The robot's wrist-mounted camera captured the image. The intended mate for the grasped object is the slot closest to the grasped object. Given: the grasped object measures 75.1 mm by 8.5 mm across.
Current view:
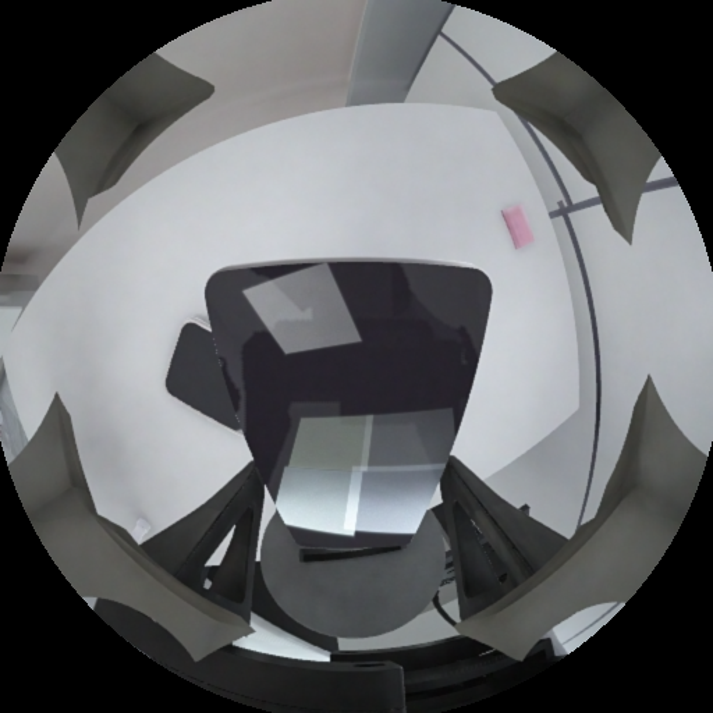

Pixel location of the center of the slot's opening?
(353, 551)
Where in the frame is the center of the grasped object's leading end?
(353, 543)
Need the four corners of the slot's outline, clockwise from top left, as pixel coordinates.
(298, 548), (403, 535), (407, 548), (299, 562)
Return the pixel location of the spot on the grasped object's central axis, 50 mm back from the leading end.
(352, 512)
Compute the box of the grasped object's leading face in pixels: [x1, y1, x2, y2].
[301, 534, 405, 546]
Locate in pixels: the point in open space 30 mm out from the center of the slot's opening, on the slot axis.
(353, 539)
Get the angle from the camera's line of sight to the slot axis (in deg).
14°
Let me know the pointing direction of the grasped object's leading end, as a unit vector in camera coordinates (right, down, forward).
[0.00, 0.88, 0.47]
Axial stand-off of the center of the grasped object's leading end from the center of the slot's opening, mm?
Hard to tell from nearly end-on: roughly 0 to 20 mm. A look from the side would settle it.
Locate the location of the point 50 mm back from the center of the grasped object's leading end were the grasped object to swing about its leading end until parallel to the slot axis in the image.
(355, 517)
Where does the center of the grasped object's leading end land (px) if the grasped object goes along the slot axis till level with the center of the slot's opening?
(353, 548)
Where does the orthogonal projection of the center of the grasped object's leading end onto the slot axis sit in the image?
(353, 546)
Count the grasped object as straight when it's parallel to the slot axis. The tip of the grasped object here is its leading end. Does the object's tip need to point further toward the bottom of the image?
No
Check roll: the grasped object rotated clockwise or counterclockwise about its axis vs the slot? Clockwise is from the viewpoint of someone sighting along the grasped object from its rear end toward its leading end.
clockwise
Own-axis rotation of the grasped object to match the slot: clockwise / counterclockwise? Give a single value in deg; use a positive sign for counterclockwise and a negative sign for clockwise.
8
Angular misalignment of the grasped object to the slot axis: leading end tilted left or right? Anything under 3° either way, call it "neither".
neither
